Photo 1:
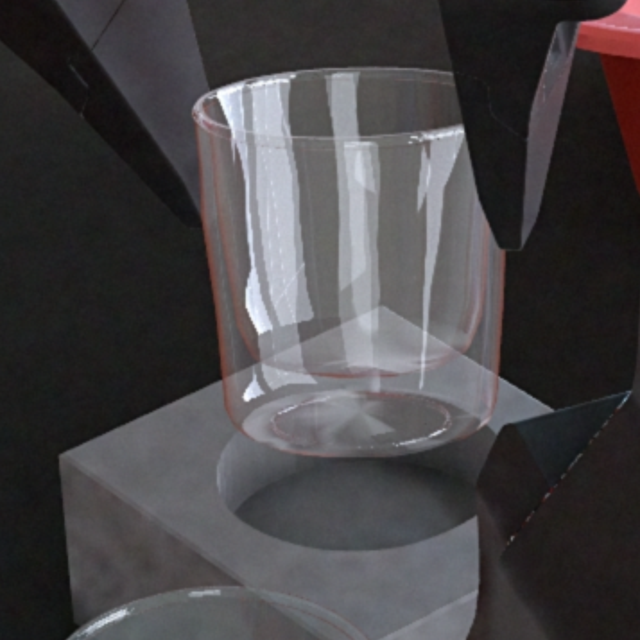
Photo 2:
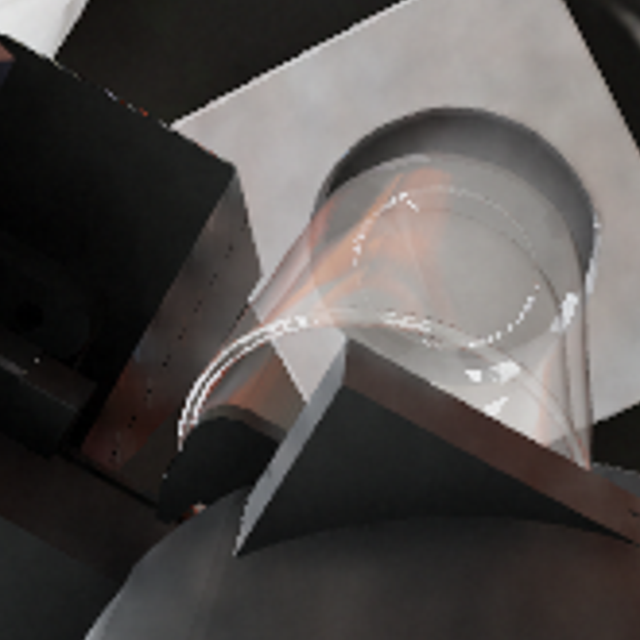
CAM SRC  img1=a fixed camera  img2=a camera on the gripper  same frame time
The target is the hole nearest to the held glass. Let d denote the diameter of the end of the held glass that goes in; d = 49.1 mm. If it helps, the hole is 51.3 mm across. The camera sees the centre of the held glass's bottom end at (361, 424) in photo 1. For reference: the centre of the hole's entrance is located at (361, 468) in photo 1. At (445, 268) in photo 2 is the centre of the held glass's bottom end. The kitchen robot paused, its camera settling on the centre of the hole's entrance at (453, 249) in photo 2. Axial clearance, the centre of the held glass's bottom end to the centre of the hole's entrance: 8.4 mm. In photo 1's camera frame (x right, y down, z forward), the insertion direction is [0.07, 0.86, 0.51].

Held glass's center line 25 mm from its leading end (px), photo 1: (357, 287)
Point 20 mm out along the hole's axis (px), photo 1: (356, 373)
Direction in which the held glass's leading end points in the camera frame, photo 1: [0.04, 0.97, 0.25]
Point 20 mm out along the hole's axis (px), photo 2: (443, 279)
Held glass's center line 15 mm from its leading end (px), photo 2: (431, 315)
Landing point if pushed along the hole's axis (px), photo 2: (449, 256)
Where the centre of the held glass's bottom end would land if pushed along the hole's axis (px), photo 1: (363, 464)

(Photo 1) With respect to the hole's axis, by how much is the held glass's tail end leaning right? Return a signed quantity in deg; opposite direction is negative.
1

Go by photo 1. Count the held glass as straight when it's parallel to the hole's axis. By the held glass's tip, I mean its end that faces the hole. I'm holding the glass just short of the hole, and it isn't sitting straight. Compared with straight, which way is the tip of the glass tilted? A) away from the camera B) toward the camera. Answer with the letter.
B

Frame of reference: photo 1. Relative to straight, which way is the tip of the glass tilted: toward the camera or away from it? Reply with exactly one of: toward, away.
toward

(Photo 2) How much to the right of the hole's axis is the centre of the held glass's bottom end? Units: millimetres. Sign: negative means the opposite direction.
-0.6

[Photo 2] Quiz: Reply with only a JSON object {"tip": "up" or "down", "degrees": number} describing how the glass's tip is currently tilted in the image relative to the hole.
{"tip": "up", "degrees": 16}

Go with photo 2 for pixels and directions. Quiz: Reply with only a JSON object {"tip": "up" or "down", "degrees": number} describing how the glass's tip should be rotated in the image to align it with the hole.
{"tip": "down", "degrees": 16}

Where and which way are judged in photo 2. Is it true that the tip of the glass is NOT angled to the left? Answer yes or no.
yes
